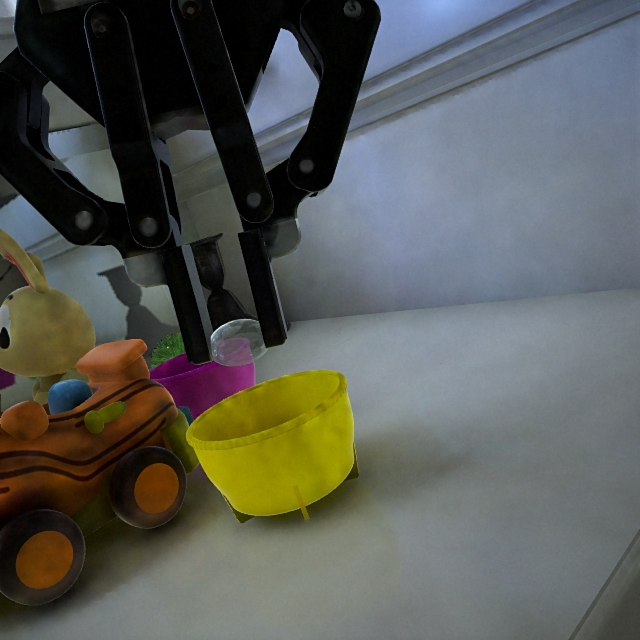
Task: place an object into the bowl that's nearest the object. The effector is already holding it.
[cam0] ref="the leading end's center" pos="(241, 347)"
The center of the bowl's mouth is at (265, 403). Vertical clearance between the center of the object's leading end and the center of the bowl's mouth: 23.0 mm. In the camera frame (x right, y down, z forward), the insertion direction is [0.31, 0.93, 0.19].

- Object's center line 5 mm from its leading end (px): (237, 336)
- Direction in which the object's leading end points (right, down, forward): [0.18, 0.78, 0.60]
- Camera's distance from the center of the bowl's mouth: 22.5 cm
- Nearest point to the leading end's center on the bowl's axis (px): (243, 342)
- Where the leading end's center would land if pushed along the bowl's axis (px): (264, 410)
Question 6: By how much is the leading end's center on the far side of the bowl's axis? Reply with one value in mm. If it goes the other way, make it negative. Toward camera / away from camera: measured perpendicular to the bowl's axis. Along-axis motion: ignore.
-7
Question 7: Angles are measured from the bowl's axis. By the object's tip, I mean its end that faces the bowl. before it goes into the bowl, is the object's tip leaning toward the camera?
no
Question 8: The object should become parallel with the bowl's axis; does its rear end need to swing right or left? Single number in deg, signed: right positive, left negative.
-1
